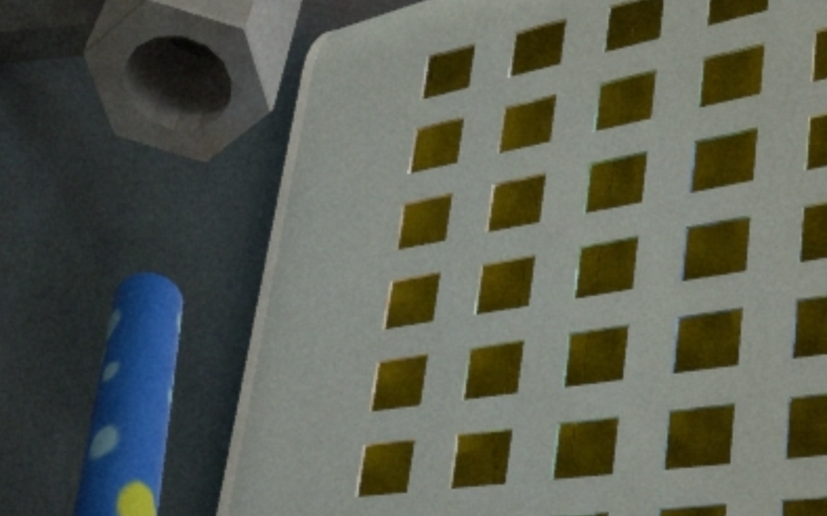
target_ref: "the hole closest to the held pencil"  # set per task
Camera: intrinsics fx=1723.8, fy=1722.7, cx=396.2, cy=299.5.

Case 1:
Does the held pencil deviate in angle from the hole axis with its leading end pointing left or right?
left

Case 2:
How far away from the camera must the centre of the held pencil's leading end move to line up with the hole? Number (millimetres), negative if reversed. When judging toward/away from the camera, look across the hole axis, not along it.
-16.9

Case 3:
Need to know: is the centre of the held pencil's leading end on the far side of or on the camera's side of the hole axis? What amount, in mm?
far side, 16.9 mm

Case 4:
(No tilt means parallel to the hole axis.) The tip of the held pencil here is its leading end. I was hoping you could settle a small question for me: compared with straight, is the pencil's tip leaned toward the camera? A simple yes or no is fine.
No
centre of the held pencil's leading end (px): (148,301)
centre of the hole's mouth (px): (177,83)
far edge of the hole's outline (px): (163,126)
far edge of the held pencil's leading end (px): (139,329)
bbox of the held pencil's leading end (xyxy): [113, 271, 183, 330]
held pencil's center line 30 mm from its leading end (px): (119,491)
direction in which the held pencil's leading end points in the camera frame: [-0.04, -0.53, 0.84]
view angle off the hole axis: 34 degrees
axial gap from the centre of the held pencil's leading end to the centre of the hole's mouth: 13.0 mm
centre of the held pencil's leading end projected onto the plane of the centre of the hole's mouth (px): (172,224)
